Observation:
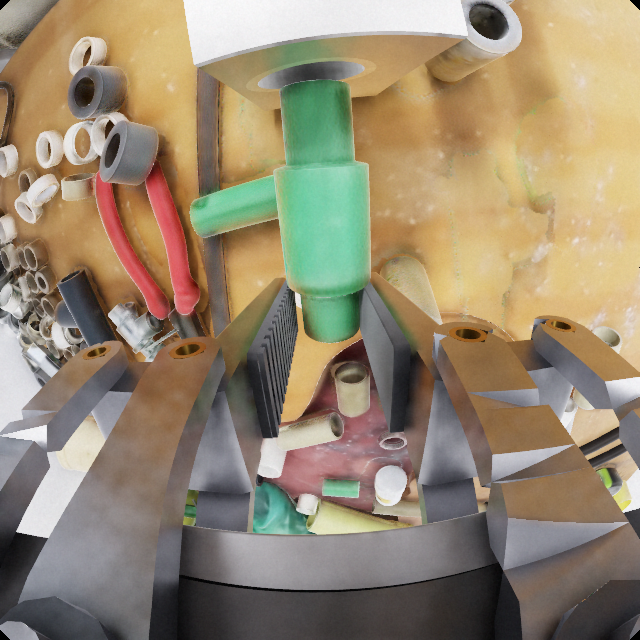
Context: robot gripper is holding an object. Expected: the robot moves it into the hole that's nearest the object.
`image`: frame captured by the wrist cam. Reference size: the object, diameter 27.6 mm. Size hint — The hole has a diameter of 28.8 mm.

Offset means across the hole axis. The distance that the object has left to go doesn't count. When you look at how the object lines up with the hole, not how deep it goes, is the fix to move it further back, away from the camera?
No
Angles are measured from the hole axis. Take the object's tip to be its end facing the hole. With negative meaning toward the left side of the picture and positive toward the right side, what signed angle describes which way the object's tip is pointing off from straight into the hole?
+5°
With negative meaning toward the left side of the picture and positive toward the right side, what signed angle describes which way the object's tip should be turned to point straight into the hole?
-5°
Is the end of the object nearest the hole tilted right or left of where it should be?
right
